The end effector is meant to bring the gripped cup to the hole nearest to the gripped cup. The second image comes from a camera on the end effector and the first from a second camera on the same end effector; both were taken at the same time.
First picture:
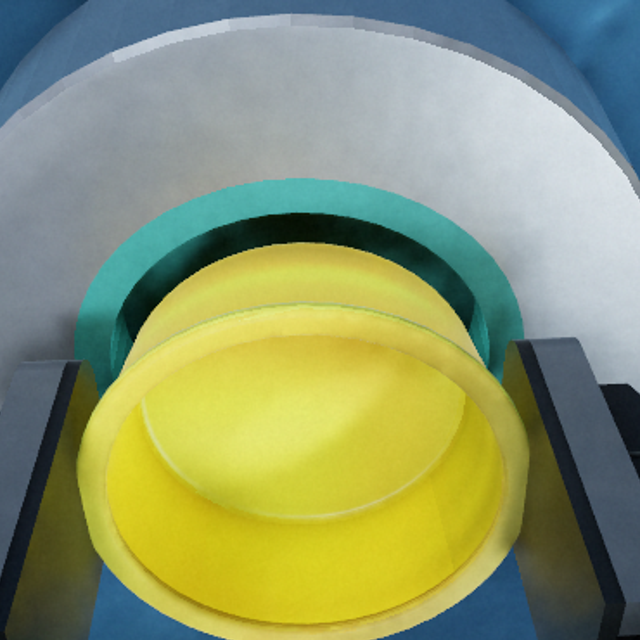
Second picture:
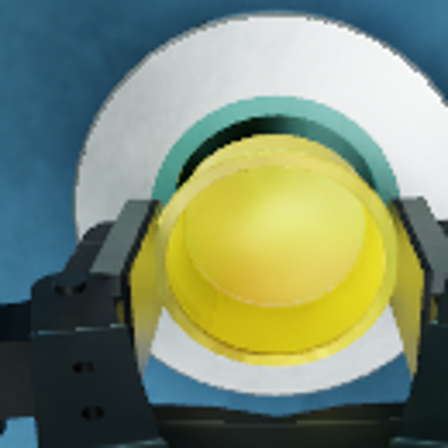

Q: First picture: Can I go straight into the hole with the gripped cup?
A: Not yet. Swing the gripped cup's tail end 7° away from the camera, pivoting on its leading end. Then guide it straight in.
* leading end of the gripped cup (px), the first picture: [303, 392]
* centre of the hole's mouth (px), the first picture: [300, 370]
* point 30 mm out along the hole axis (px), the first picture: [304, 576]
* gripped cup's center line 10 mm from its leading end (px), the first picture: [304, 447]
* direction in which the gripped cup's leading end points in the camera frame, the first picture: [-0.02, -0.56, 0.83]
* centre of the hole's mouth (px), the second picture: [276, 219]
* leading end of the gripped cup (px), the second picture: [275, 225]
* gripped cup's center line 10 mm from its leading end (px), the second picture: [275, 247]
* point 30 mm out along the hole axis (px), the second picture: [277, 269]
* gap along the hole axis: 4.1 mm
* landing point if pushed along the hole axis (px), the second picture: [274, 220]
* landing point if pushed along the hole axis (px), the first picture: [302, 369]
